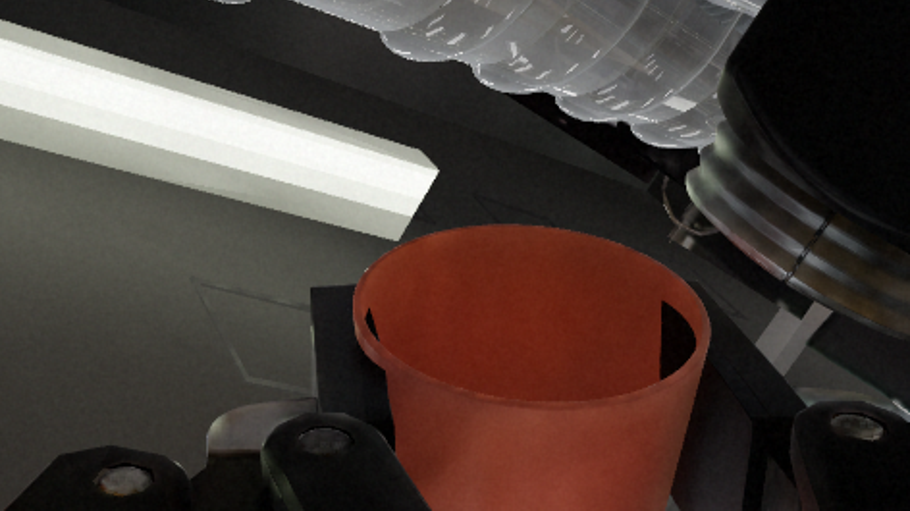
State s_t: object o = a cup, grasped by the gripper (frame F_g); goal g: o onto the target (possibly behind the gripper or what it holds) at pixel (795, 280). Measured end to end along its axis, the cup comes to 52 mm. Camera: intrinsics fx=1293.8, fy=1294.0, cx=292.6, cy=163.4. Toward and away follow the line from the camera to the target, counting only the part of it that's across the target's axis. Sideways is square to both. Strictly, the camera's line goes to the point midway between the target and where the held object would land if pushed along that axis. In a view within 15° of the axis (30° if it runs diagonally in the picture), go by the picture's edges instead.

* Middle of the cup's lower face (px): (528, 300)
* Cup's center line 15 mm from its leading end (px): (521, 410)
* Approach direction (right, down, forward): [0.46, -0.84, -0.30]
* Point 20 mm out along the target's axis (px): (696, 420)
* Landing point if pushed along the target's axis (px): (606, 178)
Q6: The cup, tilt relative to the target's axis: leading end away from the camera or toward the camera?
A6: Toward
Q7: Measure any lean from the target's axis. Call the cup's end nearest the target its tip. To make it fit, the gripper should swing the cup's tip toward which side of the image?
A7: Right
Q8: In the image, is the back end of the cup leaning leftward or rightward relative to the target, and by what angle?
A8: Rightward, 23°
